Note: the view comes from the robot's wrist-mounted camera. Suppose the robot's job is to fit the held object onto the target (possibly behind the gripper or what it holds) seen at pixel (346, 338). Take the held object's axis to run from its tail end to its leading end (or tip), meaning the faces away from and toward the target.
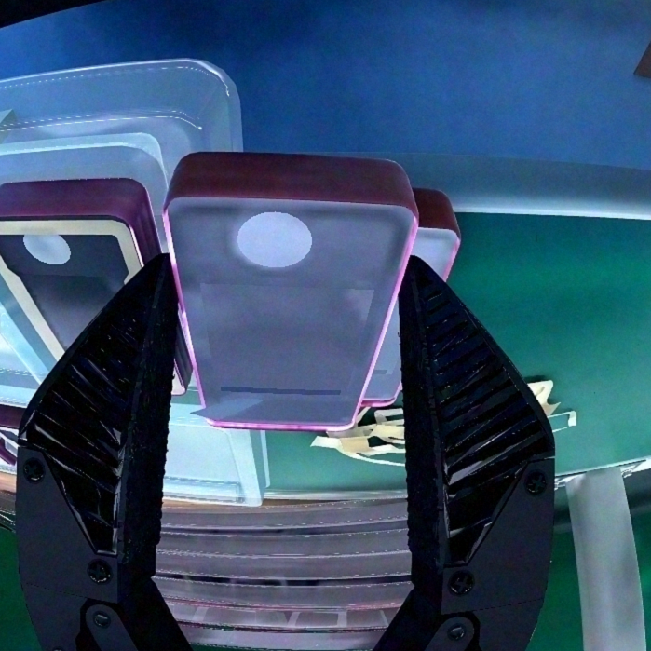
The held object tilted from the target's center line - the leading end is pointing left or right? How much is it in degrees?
left, 1°
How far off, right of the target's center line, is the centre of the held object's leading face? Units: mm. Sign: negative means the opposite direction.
-19.1
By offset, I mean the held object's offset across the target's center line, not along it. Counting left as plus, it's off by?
19.1 mm
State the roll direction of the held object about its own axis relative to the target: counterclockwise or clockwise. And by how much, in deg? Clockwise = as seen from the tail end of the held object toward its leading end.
0°
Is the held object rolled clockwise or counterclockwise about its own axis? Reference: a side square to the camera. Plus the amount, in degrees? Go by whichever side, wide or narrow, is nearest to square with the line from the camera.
clockwise, 1°
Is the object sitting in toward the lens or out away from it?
in
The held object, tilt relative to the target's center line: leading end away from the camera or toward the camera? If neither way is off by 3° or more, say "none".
none
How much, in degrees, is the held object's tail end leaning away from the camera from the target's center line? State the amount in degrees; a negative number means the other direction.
-2
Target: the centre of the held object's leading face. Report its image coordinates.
(284, 310)
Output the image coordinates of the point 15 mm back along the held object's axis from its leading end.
(283, 352)
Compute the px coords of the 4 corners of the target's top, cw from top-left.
(266, 217), (472, 231), (391, 407), (265, 403)
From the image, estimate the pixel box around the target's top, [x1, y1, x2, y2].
[265, 217, 472, 407]
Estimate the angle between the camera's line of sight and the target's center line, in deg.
56°
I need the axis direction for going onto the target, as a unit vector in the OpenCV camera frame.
[0.04, -0.76, 0.65]
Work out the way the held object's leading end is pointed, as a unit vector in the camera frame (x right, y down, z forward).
[0.02, -0.74, 0.68]
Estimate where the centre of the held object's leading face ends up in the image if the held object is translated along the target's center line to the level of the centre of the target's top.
(285, 303)
